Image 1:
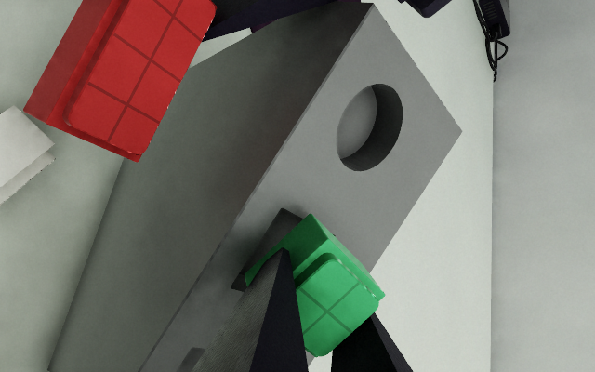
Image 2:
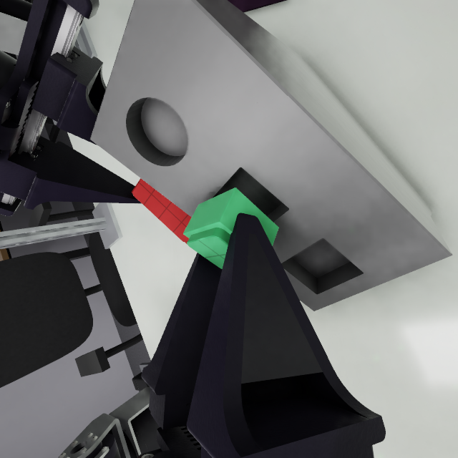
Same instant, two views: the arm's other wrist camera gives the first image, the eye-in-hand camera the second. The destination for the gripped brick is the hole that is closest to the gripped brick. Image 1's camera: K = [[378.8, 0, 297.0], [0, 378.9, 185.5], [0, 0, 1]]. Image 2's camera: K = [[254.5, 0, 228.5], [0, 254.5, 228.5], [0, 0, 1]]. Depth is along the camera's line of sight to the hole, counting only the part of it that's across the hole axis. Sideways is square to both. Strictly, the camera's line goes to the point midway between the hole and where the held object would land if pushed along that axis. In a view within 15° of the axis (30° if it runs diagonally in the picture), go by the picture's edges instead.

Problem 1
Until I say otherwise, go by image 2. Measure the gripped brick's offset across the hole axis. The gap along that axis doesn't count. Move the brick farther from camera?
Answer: Yes
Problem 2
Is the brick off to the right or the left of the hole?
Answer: It's off to the left.
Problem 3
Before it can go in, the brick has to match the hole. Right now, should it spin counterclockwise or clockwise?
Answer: counterclockwise
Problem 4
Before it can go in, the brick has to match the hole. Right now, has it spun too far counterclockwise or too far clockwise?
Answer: clockwise
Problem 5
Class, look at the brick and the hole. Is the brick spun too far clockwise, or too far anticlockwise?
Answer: clockwise
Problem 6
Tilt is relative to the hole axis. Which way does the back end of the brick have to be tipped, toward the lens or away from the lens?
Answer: Toward the lens
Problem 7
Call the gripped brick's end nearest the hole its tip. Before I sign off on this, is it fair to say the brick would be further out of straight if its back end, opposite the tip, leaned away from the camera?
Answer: Yes
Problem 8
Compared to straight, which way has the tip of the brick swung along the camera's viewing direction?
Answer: Toward the camera
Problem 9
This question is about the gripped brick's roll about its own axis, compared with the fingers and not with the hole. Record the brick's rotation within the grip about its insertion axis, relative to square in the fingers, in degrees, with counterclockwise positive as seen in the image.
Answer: -10°
